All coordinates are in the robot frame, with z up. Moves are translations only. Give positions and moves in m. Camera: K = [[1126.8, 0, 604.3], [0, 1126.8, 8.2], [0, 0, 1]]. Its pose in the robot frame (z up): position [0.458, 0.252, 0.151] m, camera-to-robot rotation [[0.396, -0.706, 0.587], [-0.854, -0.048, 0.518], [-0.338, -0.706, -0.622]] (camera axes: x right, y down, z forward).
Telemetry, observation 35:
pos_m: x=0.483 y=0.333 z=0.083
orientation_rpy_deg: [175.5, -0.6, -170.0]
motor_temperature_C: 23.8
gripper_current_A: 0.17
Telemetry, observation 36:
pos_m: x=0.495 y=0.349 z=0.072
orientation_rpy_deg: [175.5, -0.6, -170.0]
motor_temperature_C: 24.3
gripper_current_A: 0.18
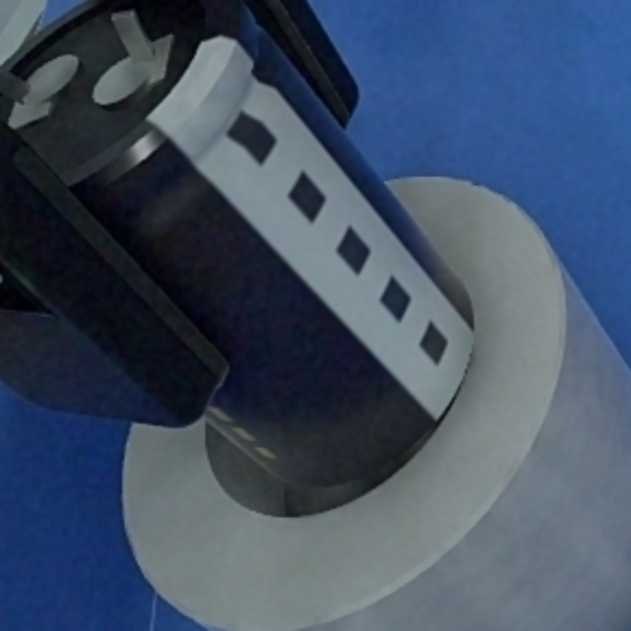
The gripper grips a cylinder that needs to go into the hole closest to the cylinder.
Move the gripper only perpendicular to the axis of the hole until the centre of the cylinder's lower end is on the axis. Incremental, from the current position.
x=-0.001 y=0.004 z=0.000
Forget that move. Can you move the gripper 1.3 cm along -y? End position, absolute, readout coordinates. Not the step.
x=0.495 y=0.336 z=0.072
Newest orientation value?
[175.5, -0.6, -170.0]
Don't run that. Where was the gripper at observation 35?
x=0.483 y=0.333 z=0.083
